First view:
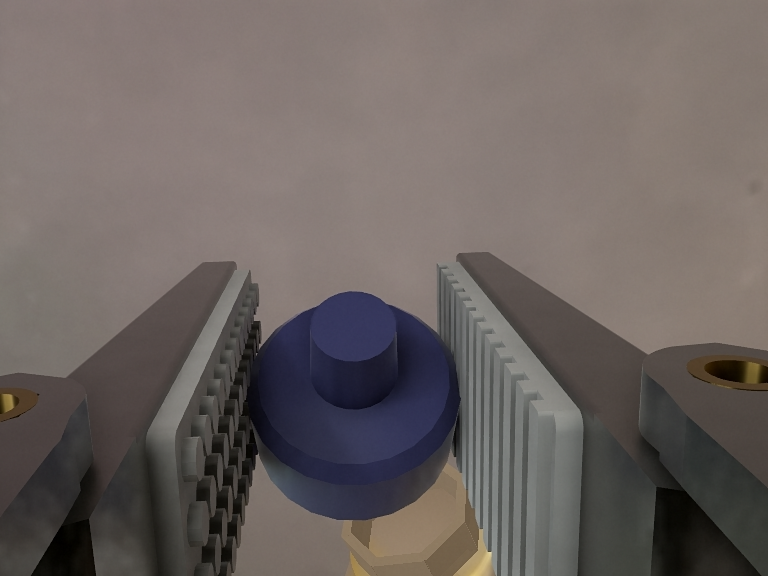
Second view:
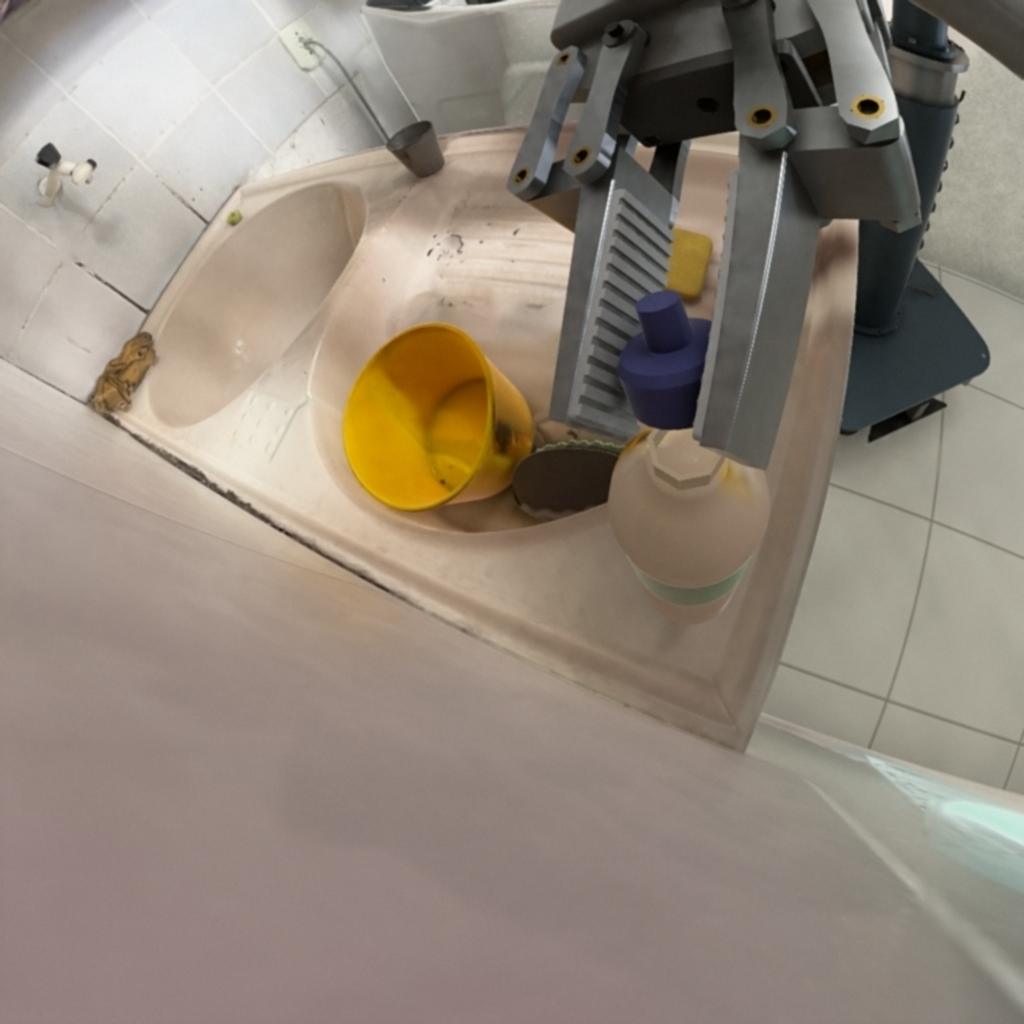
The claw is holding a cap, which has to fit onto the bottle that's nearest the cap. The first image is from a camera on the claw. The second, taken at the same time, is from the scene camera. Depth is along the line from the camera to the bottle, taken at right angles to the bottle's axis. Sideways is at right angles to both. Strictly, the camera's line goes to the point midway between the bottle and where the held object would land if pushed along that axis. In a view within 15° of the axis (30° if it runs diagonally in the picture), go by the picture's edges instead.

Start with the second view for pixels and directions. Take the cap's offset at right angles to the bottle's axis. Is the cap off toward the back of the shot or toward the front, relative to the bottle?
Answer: Toward the back

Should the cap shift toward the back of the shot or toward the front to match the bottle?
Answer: Toward the front

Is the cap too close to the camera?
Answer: No.

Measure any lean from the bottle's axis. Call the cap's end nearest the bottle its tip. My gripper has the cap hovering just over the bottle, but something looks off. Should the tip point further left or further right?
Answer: Further left.

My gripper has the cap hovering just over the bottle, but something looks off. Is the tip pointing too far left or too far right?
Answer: Too far right.

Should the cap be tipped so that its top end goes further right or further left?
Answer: right

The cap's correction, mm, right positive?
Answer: -0.9 mm

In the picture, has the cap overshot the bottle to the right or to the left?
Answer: It has overshot to the right.

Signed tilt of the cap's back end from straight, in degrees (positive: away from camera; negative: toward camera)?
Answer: +24°

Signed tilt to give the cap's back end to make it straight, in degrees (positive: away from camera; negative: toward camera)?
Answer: -24°
